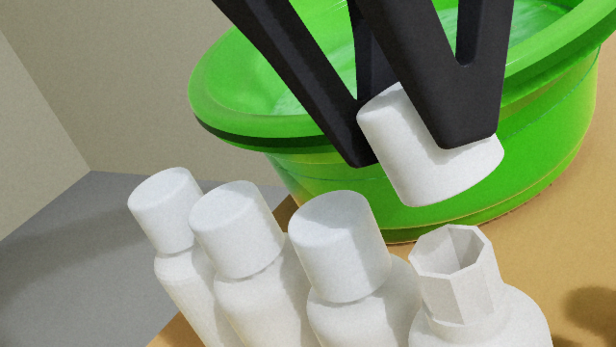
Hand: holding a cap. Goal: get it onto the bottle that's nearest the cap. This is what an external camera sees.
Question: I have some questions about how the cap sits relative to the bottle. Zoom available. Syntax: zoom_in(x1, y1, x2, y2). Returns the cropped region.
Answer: zoom_in(336, 67, 616, 347)
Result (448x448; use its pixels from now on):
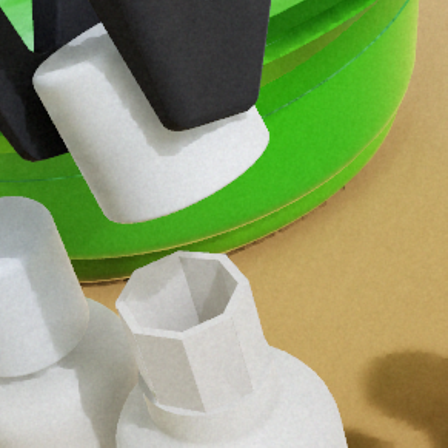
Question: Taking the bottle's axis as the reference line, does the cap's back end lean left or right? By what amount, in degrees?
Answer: Left, 10.9 deg
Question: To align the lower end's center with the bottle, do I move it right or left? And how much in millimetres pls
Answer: Left, 5.7 mm
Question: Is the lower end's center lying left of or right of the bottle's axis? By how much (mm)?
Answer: Right, 5.7 mm
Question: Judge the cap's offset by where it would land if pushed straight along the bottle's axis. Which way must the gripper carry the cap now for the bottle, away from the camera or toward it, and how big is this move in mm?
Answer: Toward the camera, 0.9 mm.
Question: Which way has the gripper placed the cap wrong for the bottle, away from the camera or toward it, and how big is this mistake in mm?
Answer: Away from the camera, 0.9 mm.
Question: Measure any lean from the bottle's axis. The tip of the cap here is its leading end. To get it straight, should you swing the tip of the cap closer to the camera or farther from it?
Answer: farther
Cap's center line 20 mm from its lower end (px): (118, 51)
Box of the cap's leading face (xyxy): [105, 126, 270, 225]
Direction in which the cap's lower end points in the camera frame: [0.51, 0.84, 0.20]
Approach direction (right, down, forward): [0.35, 0.81, 0.48]
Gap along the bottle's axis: 19.4 mm
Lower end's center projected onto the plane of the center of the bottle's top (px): (216, 278)
